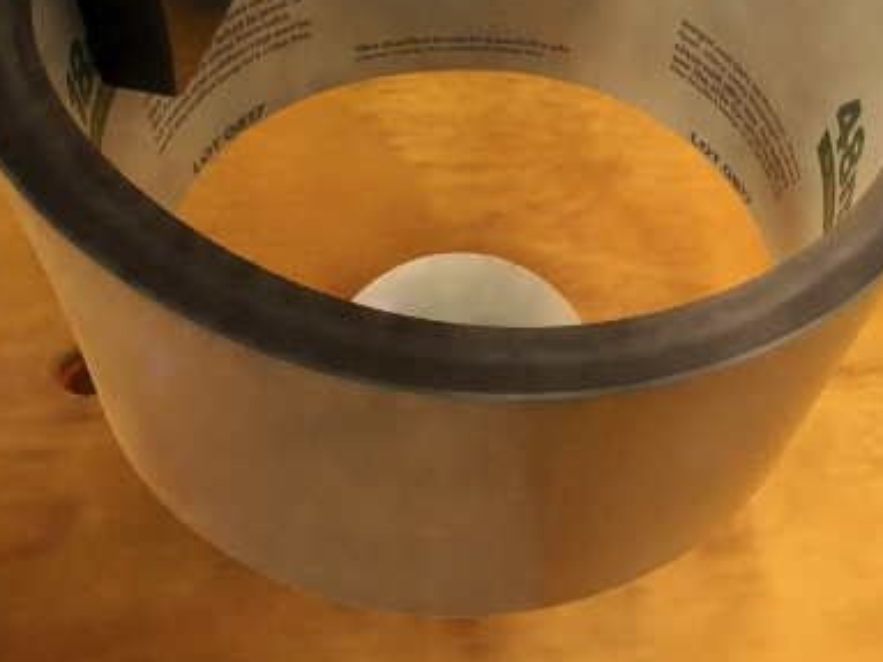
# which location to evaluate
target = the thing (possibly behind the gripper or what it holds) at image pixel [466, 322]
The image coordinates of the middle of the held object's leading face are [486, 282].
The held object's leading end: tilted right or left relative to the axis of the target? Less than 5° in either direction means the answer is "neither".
neither

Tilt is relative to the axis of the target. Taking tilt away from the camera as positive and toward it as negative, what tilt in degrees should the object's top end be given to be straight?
-2°

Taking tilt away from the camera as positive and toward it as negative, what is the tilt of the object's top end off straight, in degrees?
+2°

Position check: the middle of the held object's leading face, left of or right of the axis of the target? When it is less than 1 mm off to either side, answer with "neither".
right

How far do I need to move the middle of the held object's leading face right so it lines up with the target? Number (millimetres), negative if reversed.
-2.2

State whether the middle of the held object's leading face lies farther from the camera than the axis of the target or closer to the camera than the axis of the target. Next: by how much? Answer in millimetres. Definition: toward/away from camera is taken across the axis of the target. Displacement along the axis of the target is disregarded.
farther, 4.7 mm

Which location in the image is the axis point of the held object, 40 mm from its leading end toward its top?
[511, 52]

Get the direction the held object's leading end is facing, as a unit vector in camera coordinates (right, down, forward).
[-0.20, 0.56, 0.80]

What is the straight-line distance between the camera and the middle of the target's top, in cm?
14.2 cm

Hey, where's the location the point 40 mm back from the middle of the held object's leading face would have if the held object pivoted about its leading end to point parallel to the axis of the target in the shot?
[507, 62]

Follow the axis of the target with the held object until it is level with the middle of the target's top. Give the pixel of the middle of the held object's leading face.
[485, 293]
